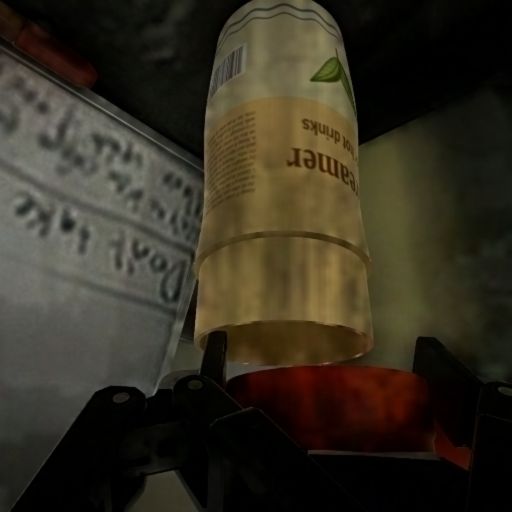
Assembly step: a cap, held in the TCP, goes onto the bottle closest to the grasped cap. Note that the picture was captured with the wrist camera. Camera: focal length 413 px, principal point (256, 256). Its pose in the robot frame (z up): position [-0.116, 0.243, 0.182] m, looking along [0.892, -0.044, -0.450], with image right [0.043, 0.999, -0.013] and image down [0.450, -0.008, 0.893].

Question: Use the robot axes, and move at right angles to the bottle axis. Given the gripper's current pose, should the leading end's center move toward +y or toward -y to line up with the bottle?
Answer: -y

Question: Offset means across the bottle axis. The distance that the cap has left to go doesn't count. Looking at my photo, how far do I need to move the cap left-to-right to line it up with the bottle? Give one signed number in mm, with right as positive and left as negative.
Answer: -14.9 mm

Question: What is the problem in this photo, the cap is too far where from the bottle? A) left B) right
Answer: B

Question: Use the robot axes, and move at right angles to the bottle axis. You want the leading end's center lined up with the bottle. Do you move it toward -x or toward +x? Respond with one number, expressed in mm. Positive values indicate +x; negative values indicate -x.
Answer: -4.0

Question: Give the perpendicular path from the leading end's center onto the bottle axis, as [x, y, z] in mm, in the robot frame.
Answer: [-4.0, -15.1, 0.0]

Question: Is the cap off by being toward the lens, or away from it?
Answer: Away from the lens, 5.0 mm.

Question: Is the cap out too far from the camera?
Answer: Yes

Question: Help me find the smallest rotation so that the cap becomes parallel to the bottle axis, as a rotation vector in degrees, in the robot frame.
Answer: [0, 0, 0]

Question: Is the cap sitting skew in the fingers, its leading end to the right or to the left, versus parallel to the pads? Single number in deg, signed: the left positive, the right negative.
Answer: 0.2

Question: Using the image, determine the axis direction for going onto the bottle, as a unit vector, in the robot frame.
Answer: [0.00, 0.00, -1.00]
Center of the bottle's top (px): (281, 348)
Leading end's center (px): (322, 386)
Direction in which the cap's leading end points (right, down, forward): [0.01, -0.89, 0.45]
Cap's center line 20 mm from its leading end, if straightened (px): (325, 444)
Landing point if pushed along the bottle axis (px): (320, 350)
